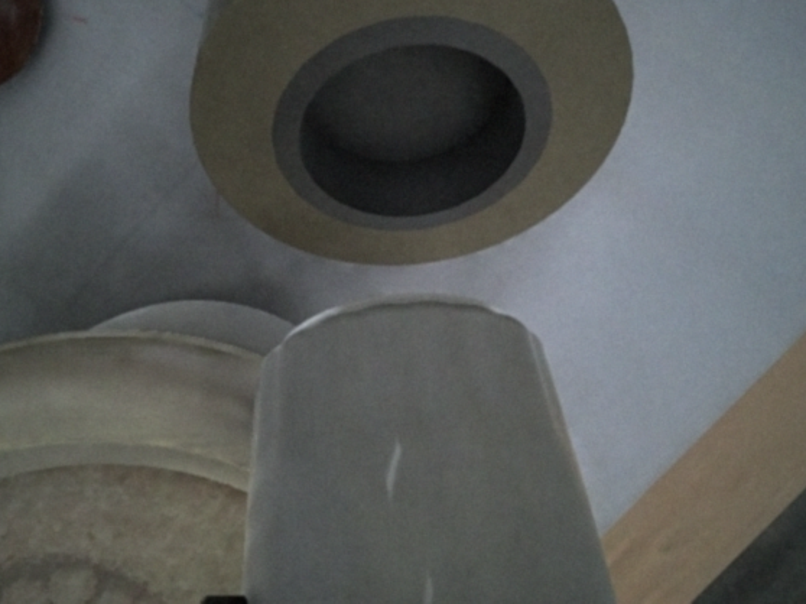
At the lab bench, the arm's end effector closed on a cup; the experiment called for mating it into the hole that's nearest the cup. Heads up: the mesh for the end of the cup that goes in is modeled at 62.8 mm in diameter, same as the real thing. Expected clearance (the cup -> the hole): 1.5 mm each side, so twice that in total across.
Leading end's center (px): (400,356)
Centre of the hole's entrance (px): (412,144)
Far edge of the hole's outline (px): (419,216)
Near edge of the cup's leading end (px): (387,292)
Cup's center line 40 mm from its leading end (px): (420,555)
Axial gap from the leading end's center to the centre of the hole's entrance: 67.1 mm
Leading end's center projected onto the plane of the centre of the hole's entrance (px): (379,148)
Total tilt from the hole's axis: 1°
